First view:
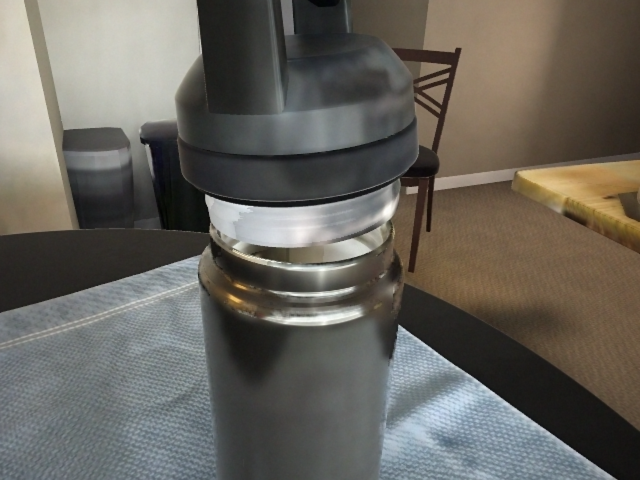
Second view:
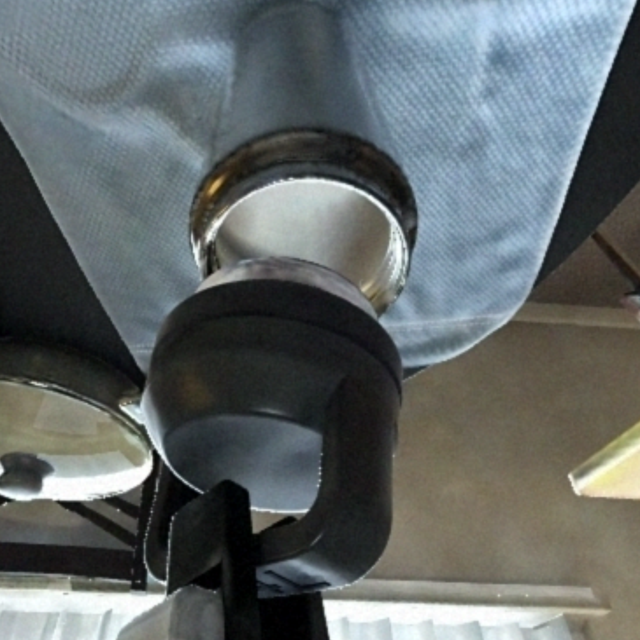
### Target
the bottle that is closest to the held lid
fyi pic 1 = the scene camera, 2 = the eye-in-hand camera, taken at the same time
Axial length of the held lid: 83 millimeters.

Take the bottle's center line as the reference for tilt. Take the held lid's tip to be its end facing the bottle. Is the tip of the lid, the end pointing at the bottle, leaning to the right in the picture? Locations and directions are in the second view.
Yes
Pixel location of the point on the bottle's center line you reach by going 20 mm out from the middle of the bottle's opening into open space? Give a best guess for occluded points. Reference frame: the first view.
(303, 173)
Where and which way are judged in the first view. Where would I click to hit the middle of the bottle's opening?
(302, 220)
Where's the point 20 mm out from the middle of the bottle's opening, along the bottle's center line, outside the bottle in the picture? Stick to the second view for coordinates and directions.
(305, 314)
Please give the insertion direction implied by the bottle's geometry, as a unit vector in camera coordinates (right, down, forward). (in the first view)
[-0.04, 0.90, 0.44]
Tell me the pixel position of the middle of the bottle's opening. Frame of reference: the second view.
(303, 275)
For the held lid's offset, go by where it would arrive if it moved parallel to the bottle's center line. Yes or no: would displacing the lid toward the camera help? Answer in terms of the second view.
Yes
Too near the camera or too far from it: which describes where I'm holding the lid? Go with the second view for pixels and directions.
Too far from it.
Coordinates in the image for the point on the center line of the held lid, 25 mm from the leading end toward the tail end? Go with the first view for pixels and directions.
(298, 133)
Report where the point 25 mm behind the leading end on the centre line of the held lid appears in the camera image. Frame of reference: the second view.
(273, 391)
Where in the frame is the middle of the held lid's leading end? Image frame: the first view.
(304, 201)
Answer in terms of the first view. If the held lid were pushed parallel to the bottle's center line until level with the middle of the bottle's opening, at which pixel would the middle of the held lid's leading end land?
(303, 238)
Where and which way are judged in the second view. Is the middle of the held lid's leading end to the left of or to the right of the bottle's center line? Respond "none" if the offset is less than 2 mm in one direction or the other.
Left
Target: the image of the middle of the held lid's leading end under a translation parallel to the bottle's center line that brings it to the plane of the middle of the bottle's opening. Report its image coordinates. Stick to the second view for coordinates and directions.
(282, 306)
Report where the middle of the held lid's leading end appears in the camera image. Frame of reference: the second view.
(282, 335)
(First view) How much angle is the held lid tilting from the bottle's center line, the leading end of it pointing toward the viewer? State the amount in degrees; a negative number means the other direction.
-2
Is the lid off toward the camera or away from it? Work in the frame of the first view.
toward
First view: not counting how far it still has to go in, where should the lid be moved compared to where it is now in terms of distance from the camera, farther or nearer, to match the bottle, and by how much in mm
farther, 17 mm
